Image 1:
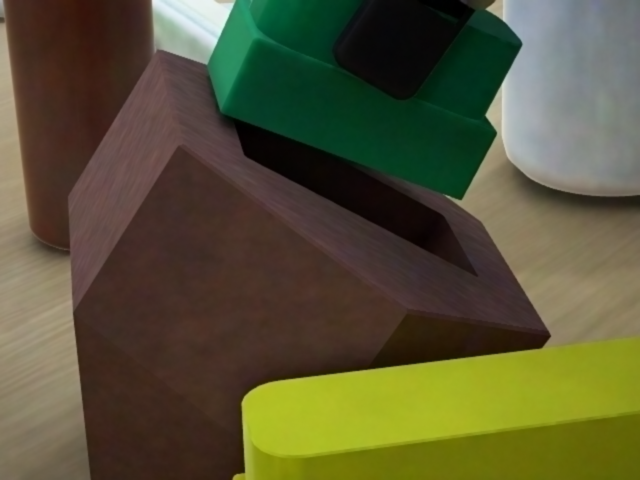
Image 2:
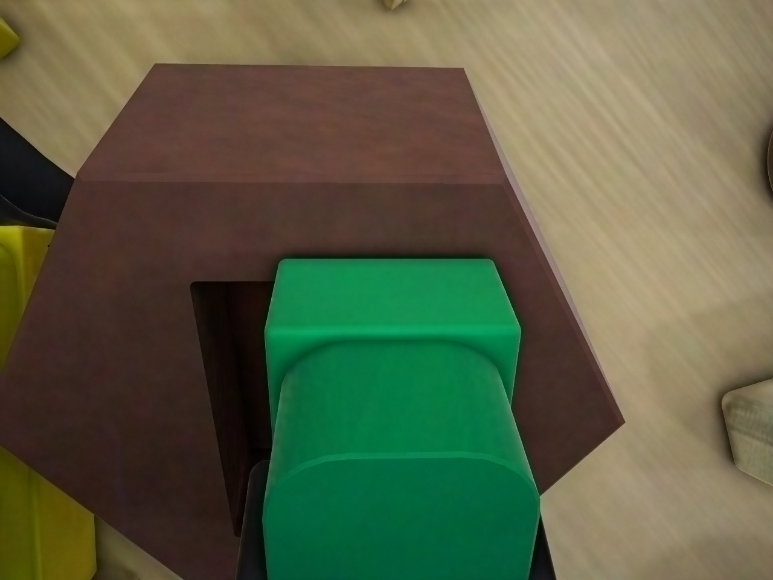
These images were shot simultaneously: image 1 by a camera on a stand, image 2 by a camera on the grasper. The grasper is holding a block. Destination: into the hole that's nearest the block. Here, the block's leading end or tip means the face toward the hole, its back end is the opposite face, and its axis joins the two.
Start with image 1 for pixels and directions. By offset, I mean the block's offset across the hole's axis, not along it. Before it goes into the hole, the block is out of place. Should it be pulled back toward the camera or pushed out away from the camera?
Pulled back
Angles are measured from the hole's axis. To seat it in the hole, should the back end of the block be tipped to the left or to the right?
right
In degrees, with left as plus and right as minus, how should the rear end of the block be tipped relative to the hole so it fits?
-7°
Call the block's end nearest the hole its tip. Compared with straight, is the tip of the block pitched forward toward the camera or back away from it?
The tip is pitched back away from the camera.
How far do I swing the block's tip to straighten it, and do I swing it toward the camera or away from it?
3°, toward the camera
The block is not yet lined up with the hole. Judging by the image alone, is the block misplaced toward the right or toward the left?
Toward the left
